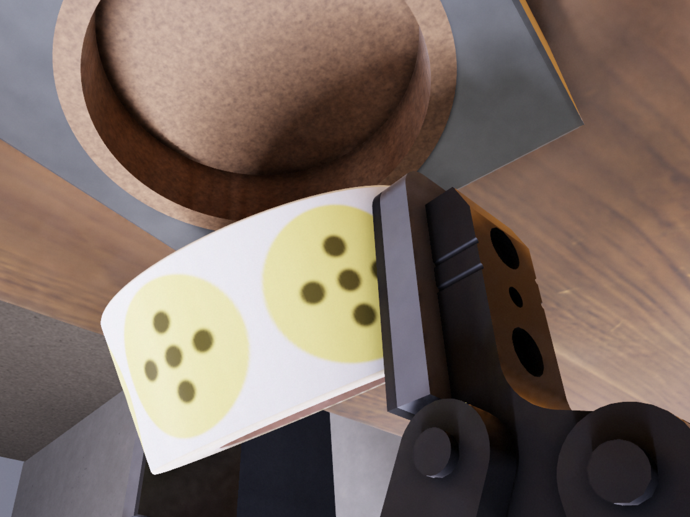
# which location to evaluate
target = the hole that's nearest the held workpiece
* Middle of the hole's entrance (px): [259, 107]
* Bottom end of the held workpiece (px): [266, 271]
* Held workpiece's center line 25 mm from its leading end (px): [316, 393]
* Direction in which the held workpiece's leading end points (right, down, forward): [-0.38, -0.90, 0.20]
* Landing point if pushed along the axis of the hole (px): [266, 163]
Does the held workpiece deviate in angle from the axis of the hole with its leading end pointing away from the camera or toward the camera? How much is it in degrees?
Toward, 21 deg
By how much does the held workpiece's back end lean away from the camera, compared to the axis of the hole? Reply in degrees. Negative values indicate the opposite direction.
21
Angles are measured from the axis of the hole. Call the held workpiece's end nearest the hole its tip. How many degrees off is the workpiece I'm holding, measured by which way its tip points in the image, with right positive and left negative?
-22°
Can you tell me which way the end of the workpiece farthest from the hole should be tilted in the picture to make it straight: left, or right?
Left
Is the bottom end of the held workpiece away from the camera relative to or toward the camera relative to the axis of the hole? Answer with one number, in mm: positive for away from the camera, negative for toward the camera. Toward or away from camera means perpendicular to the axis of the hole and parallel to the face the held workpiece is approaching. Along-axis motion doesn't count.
14.8
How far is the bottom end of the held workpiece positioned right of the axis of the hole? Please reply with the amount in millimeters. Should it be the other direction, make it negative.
1.7
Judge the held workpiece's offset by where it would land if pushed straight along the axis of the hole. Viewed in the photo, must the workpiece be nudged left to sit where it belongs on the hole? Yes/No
Yes
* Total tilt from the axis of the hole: 30 deg
